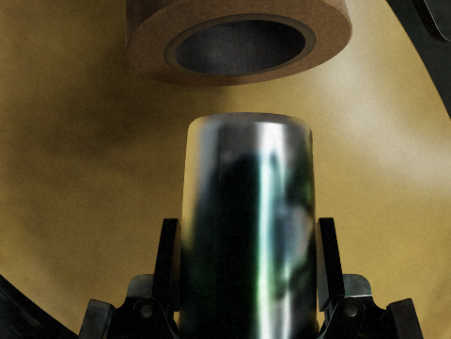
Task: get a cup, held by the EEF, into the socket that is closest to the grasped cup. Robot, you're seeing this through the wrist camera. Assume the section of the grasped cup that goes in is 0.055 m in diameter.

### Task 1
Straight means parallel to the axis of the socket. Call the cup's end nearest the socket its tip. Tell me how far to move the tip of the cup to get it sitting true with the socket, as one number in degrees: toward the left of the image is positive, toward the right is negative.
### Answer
7°
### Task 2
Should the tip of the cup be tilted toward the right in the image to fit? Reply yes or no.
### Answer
no
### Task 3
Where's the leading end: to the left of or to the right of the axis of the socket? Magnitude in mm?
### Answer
Right, 0.6 mm
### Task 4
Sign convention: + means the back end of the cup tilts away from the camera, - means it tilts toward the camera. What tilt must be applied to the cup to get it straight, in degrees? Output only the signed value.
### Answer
-3
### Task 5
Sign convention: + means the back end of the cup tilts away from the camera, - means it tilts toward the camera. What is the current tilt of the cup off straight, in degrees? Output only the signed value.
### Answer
+3
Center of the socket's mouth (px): (240, 51)
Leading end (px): (250, 120)
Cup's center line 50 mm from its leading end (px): (248, 238)
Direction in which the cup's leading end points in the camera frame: [0.01, -1.00, -0.08]
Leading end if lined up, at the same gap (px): (248, 120)
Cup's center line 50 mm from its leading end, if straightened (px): (263, 239)
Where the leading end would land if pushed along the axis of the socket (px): (241, 51)
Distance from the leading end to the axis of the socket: 0.7 mm
